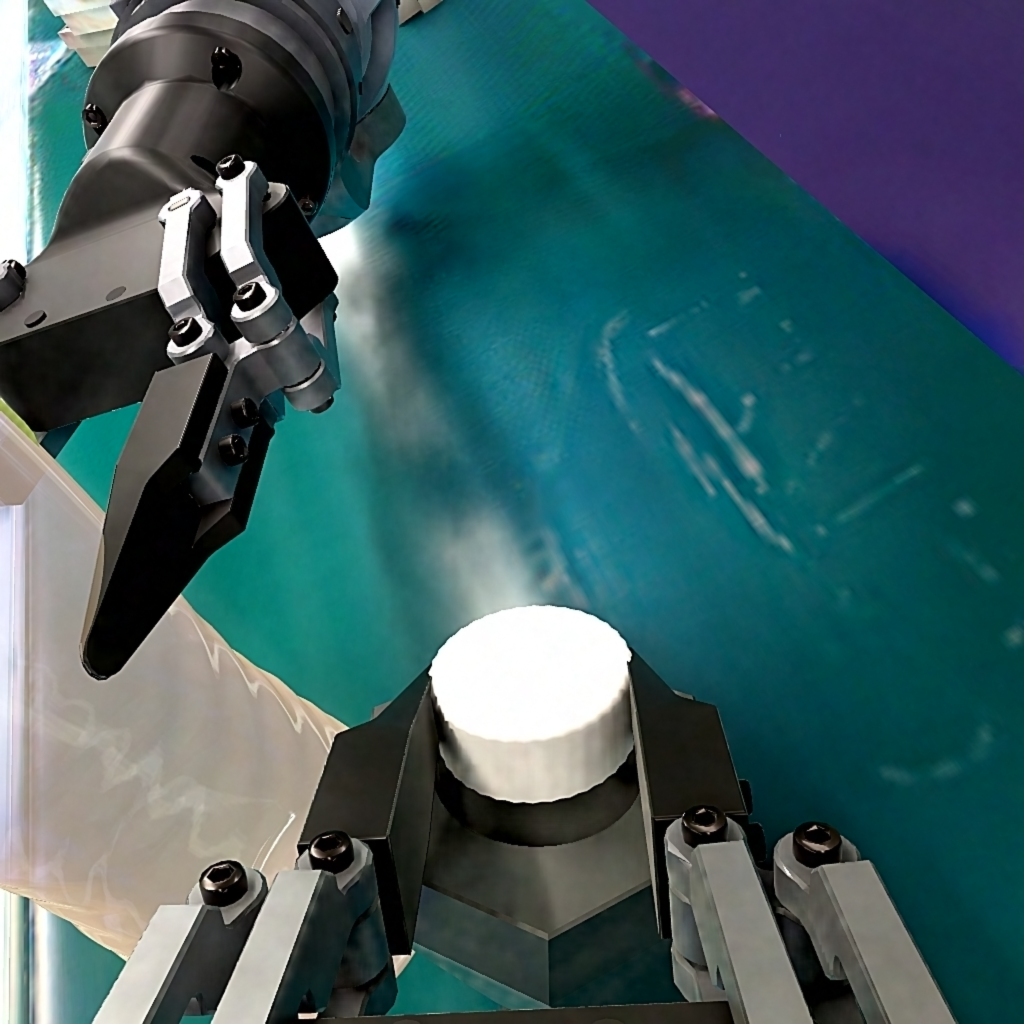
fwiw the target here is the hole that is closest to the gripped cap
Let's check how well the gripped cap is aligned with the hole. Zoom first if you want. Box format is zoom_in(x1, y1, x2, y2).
zoom_in(370, 560, 720, 910)
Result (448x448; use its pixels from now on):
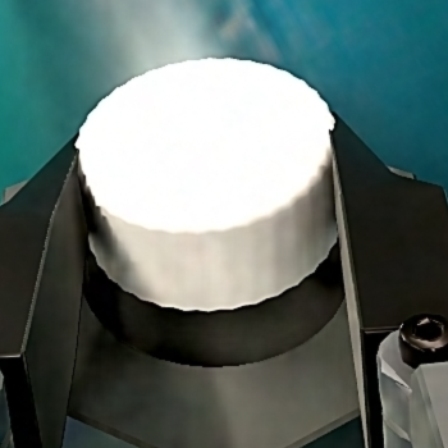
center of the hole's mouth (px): (214, 263)
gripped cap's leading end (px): (214, 215)
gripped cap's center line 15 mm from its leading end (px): (203, 134)
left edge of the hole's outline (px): (80, 265)
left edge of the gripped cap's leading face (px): (87, 225)
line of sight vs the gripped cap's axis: 47 degrees
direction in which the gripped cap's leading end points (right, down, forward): [0.11, 0.85, 0.51]
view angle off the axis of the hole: 47 degrees
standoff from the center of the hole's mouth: 7.5 mm
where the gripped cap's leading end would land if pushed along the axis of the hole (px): (215, 254)

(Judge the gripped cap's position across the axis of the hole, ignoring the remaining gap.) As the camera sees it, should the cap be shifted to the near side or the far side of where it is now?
the near side

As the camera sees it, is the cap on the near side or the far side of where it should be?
the far side

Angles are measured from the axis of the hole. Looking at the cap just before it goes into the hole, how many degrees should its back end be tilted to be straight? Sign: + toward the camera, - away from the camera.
-2°

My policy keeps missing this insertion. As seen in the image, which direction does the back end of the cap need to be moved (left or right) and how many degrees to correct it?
Right, 5 degrees
